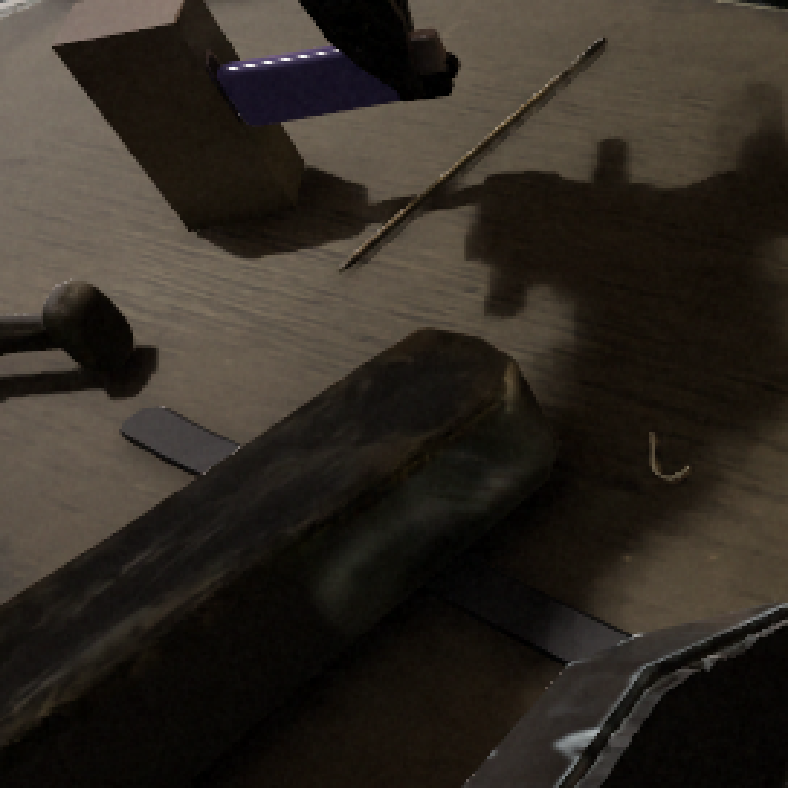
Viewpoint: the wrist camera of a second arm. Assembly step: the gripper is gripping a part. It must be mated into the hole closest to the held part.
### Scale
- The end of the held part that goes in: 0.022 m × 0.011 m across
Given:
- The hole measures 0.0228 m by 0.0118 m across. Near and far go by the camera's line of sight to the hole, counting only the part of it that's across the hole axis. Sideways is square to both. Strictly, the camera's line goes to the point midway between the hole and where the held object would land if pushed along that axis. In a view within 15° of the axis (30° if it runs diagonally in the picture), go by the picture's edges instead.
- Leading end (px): [232, 97]
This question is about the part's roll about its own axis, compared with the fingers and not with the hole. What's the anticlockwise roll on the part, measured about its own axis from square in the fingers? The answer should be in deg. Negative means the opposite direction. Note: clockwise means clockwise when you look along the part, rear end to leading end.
-3
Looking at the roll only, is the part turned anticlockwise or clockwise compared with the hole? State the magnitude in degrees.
Clockwise, 3°
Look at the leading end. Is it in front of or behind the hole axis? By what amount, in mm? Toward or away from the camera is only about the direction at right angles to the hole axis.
Hard to tell from this view: somewhere between 11.0 mm in front and 2.0 mm behind. A closer look or another angle would help.
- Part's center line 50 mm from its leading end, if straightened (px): [367, 70]
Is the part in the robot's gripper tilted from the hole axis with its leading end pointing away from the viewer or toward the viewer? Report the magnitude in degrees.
Away, 4°
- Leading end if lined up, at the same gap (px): [232, 86]
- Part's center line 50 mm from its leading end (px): [366, 73]
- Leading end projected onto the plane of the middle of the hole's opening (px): [227, 97]
